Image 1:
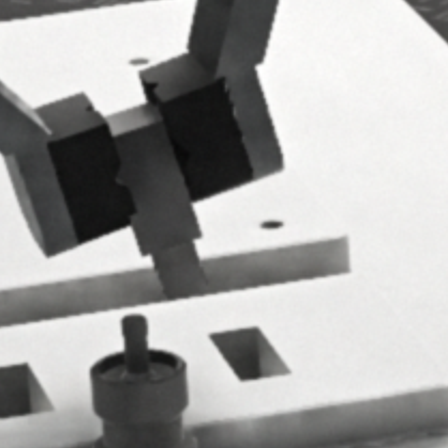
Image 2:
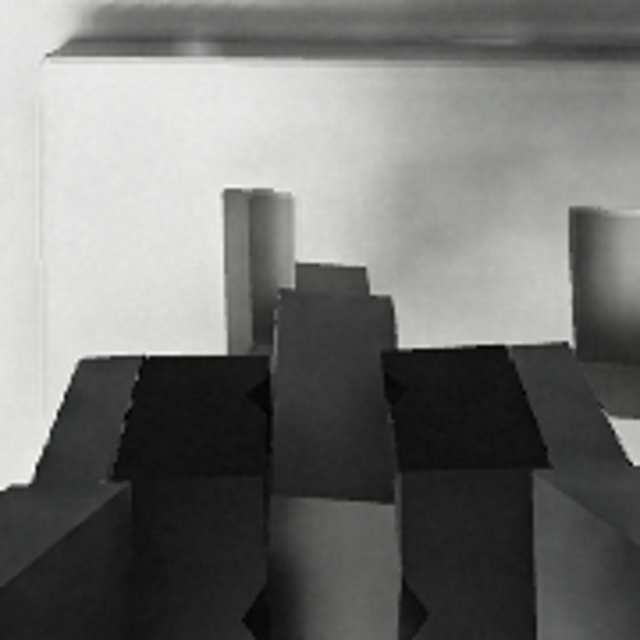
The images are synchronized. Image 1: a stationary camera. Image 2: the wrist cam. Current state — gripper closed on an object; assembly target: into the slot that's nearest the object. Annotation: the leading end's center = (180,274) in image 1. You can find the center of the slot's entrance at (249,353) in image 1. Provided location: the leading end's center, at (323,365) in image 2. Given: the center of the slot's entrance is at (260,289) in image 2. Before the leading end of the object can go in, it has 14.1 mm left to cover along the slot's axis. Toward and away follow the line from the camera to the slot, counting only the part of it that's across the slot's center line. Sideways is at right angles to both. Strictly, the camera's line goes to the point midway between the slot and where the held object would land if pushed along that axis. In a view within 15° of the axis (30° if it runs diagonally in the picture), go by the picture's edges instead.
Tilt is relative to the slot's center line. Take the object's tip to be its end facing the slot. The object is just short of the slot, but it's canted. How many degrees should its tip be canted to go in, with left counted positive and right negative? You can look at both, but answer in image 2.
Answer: -11°
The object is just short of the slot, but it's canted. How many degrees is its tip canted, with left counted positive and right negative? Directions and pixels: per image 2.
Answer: +11°
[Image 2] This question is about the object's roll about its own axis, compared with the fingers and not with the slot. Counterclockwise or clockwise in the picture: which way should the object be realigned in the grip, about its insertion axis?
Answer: counterclockwise
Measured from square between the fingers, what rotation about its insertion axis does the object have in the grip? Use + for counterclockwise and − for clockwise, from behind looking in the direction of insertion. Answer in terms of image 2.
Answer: -6°
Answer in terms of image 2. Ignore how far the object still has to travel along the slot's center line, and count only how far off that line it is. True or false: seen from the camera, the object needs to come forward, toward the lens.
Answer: False
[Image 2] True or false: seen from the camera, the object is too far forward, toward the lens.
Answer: True
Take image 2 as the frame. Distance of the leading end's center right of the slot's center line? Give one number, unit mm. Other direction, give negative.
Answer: 8.5
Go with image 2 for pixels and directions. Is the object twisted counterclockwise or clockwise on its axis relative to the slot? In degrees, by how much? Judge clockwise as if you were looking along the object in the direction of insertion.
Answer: clockwise, 6°
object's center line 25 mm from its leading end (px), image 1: (131,123)
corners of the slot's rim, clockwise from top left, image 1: (207,333), (257,325), (292,373), (240,381)
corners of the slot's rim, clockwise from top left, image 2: (221,188), (294,191), (300,393), (227,387)
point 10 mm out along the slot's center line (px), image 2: (234,334)
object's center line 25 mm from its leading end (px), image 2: (332,567)
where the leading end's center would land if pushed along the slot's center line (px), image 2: (350,297)
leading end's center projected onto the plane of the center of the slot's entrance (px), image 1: (186,362)
